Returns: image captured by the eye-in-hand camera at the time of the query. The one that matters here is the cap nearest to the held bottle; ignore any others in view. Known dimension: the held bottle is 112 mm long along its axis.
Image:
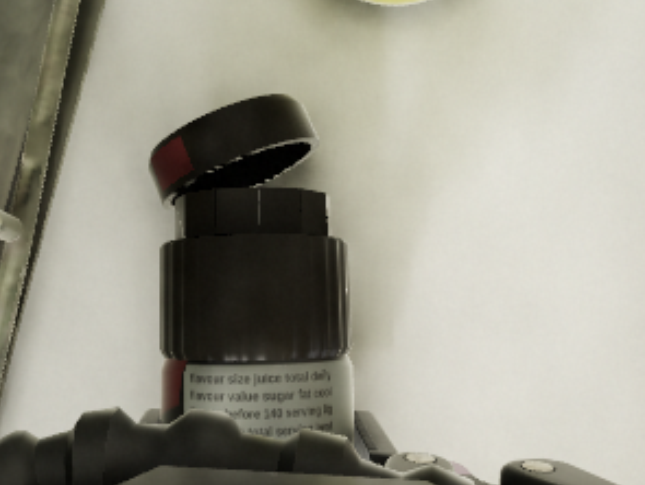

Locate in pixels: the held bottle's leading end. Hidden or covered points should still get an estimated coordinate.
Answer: (253, 199)
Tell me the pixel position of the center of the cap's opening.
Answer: (242, 176)
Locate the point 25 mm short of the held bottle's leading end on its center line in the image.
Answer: (255, 308)
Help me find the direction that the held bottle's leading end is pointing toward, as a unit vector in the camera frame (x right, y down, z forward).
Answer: [-0.02, -0.99, 0.15]
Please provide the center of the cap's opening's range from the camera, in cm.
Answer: 18.3 cm
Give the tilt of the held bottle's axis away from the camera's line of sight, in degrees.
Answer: 81
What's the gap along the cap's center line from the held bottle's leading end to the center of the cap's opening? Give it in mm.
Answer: 8 mm
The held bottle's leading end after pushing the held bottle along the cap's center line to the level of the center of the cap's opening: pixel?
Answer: (240, 168)
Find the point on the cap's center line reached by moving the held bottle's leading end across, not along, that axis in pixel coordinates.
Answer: (254, 205)
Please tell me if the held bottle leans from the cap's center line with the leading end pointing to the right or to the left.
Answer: Right
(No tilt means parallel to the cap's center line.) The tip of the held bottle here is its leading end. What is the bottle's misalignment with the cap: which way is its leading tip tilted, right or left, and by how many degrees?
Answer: Right, 21 degrees
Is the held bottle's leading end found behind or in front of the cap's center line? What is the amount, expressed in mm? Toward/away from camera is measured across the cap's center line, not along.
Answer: Hard to tell from this view: probably between 16 mm in front and 4 mm in front. A closer look or another angle would help.
